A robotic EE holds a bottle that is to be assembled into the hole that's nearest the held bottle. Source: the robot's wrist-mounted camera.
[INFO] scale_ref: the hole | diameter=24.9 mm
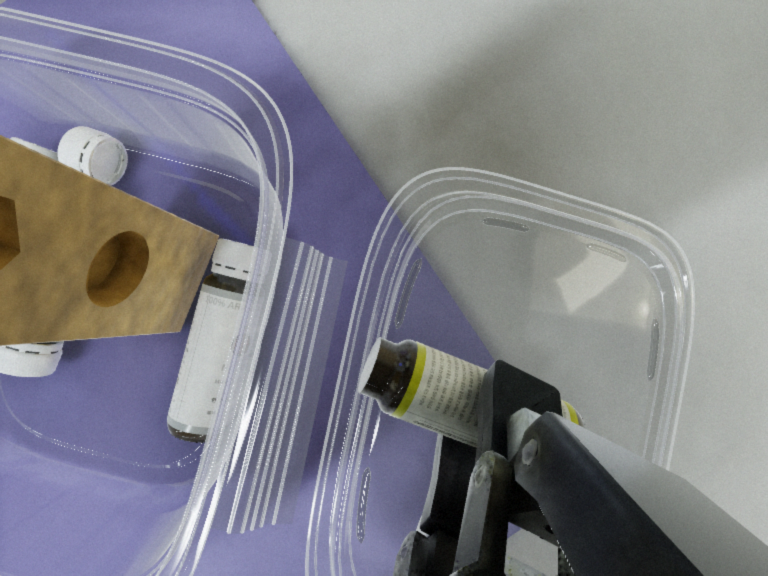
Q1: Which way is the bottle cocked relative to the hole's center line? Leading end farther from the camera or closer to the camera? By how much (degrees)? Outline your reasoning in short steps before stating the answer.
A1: Leading end at (369, 364)
30 mm back along its center line: (455, 398)
If it were straight, that would be at (459, 399)
The difference has a component of 3.3 px farther from the camera
At about 0.69 px/mm, that's 3.3 / 0.69 = 4.8 mm
Its back end leans asin(4.8 / 30) = 9° that way, so its leading end points closer to the camera
So: Closer, 9°
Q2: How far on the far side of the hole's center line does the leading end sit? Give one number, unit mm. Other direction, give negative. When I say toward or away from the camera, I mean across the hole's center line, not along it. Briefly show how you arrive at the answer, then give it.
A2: Leading end at (369, 364), hole at (120, 269)
Gap along the axis ≈ 82.3 mm
Pushed straight in, it lands at (130, 271)
Its miss has a component of 10.0 px farther from the camera
Scale that way ≈ 2.03 px/mm
Offset = 10.0 / 2.03 = 4.9 mm
So: +4.9
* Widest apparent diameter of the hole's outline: 83 px
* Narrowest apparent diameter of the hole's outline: 52 px
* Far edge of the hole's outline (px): (142, 277)
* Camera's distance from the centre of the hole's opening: 15.1 cm
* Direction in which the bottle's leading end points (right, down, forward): [-0.92, -0.38, -0.11]
